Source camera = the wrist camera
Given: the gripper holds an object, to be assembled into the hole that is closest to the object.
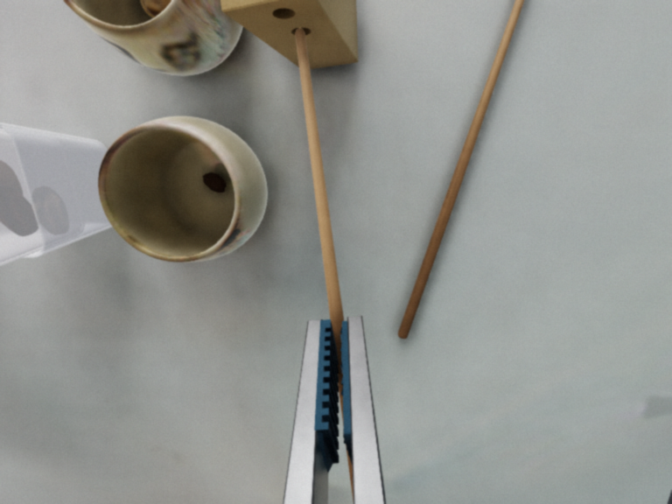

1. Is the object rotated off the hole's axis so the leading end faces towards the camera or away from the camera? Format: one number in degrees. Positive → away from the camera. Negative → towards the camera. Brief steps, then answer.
If it were straight, the object would be seen about 70° from end-on
It's seen about 61° from end-on
Its rear end leans 70 - 61 = 9° towards the camera, so its leading end points away from the camera
Final answer: 9
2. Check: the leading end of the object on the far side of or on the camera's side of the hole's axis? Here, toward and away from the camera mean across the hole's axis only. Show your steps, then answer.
Leading end at (299, 29), hole at (283, 13)
Gap along the axis ≈ 4.1 mm
Pushed straight in, it lands at (298, 16)
Its miss has a component of 2.9 px away from the camera
Scale that way ≈ 1.25 px/mm
Offset = 2.9 / 1.25 = 2.3 mm
Final answer: Far side
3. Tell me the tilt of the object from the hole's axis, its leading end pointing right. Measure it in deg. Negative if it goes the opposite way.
-3
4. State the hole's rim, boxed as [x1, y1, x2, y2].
[272, 8, 295, 18]
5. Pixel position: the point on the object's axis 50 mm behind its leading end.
(316, 163)
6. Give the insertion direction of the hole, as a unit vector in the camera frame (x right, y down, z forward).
[-0.06, -0.96, -0.28]
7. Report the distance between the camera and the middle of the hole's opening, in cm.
14.4 cm
